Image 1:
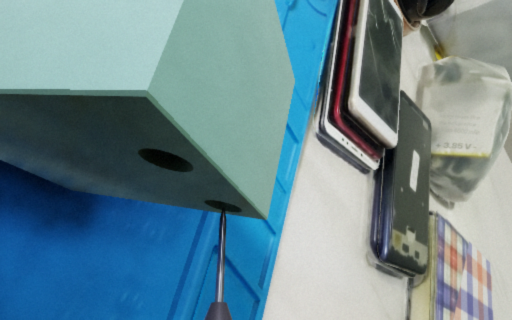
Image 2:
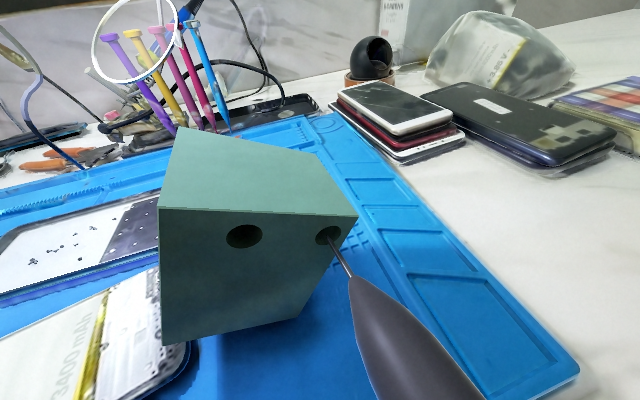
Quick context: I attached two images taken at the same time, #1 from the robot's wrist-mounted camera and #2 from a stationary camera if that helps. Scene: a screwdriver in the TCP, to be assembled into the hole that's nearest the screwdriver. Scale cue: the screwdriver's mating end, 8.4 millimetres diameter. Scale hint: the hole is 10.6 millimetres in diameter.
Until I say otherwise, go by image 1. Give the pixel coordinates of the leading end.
[223, 207]

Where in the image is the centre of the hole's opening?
[223, 206]

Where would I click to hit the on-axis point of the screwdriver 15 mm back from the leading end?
[220, 264]

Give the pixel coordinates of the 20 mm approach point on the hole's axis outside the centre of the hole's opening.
[203, 283]

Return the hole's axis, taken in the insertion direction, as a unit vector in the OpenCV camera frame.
[0.21, -0.91, 0.37]

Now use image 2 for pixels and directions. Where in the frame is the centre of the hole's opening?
[328, 235]

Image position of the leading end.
[326, 235]

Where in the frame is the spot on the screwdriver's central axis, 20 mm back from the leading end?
[349, 271]

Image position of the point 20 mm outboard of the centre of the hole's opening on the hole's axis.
[353, 283]

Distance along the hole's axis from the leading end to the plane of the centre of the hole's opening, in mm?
0.7 mm

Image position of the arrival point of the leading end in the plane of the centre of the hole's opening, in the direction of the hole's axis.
[325, 234]

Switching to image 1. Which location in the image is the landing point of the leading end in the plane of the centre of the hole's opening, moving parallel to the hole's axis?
[224, 205]

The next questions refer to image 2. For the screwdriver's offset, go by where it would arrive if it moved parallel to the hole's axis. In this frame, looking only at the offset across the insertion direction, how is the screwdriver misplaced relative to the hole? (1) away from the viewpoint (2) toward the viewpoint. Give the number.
2

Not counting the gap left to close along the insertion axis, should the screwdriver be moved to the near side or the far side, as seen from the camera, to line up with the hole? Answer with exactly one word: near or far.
far

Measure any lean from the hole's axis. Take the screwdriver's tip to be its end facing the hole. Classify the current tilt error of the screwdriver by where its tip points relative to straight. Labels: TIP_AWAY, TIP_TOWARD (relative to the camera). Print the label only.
TIP_AWAY

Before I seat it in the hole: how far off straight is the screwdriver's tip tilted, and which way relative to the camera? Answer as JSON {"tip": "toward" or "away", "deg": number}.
{"tip": "away", "deg": 19}

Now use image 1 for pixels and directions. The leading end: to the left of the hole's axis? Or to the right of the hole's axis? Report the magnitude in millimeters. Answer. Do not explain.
0.1 mm right
